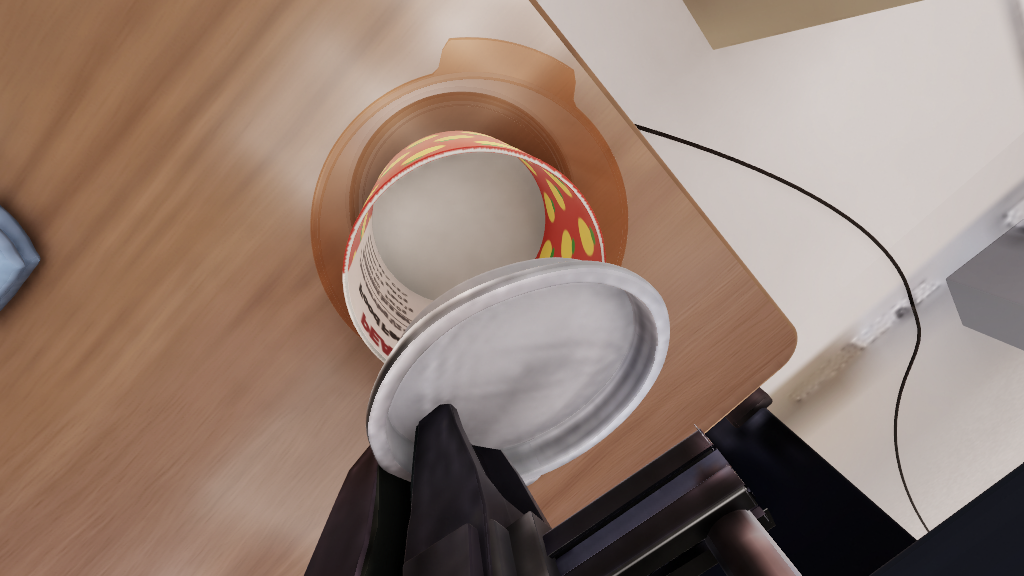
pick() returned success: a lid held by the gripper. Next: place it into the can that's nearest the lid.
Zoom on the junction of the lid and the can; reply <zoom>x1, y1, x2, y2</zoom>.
<zoom>210, 6, 780, 576</zoom>
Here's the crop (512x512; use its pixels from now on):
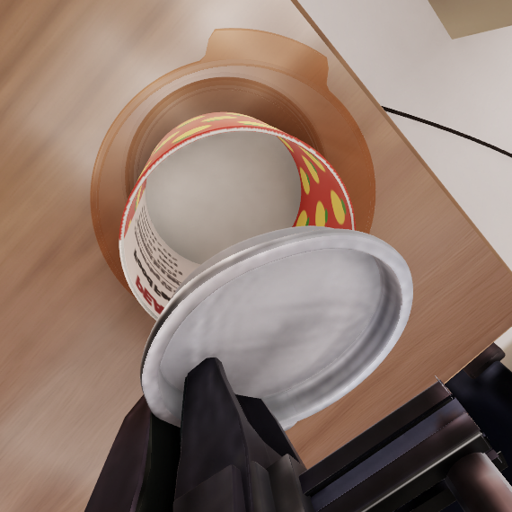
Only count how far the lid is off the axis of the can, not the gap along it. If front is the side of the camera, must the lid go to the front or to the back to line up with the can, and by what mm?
To the front, 16 mm.
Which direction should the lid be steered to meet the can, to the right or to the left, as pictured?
It should be steered to the left.
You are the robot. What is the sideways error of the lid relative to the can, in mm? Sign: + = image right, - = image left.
+1 mm
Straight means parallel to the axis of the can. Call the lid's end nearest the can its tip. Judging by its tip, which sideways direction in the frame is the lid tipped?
Left
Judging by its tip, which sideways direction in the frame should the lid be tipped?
Right
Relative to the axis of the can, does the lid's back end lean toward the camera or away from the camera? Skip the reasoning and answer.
away
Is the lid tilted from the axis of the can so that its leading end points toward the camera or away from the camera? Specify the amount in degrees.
18° toward
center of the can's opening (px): [244, 249]
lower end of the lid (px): [276, 324]
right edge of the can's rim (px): [350, 211]
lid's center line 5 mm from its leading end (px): [283, 339]
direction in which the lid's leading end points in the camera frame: [-0.36, -0.59, 0.72]
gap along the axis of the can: 14 mm
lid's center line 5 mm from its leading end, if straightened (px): [280, 335]
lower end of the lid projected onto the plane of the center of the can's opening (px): [266, 297]
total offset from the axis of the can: 16 mm
